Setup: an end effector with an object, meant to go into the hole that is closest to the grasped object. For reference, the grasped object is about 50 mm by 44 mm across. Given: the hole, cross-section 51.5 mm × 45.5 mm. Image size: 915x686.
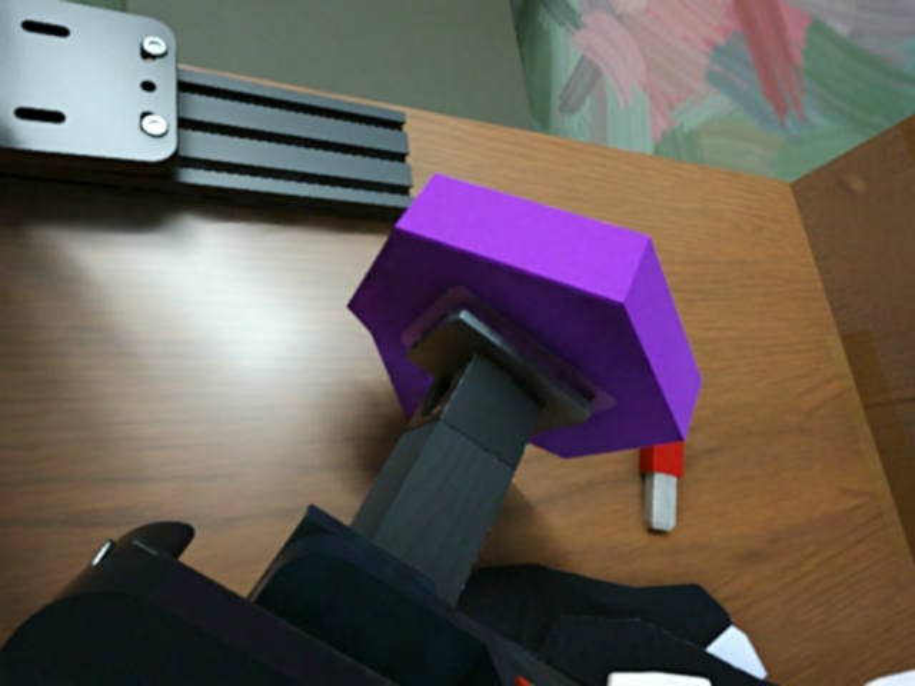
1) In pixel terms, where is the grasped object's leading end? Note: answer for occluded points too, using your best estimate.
(496, 372)
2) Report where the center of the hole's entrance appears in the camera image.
(497, 368)
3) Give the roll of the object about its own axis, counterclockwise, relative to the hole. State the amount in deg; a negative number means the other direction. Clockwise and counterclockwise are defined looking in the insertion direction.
-1
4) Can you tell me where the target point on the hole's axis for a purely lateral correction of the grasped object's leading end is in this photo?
(492, 378)
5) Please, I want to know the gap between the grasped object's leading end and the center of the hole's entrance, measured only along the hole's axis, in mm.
3.9
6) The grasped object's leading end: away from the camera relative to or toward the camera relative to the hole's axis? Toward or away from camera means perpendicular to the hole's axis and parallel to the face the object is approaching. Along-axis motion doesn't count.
toward
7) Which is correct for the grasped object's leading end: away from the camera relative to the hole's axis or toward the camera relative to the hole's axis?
toward
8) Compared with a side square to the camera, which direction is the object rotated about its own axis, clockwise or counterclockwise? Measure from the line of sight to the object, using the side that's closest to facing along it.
clockwise
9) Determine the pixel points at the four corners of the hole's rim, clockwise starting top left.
(411, 343), (463, 297), (601, 398), (523, 421)
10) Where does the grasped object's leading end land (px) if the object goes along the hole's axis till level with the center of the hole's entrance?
(501, 362)
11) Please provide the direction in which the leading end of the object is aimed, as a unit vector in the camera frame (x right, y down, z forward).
[0.45, -0.77, 0.46]
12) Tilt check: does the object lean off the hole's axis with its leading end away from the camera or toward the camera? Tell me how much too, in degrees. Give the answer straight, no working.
0 degrees
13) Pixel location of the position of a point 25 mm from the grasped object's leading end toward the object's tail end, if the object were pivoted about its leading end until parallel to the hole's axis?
(461, 439)
